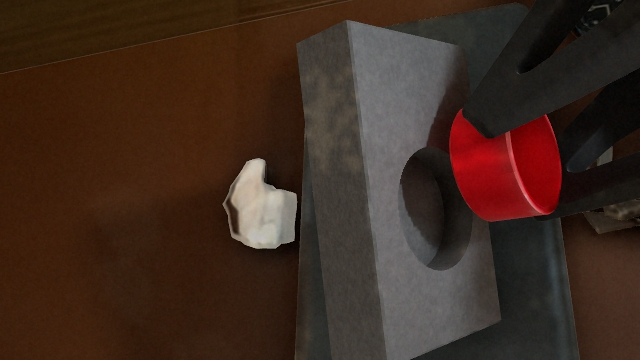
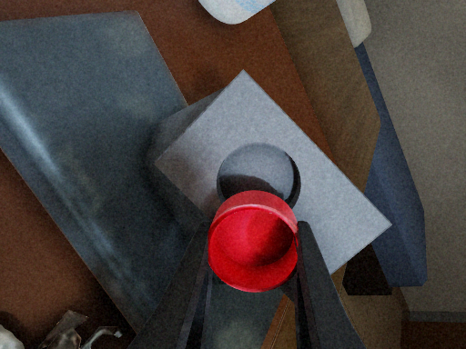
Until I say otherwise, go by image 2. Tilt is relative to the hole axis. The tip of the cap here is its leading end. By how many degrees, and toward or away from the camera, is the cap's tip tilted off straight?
6 degrees, toward the camera.
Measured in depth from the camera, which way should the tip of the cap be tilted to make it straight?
Away from the camera
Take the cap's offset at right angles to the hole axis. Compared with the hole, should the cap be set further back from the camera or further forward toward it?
Further forward
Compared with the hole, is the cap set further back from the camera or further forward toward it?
Further back
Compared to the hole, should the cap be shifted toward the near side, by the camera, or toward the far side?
Toward the near side, 15.3 mm.
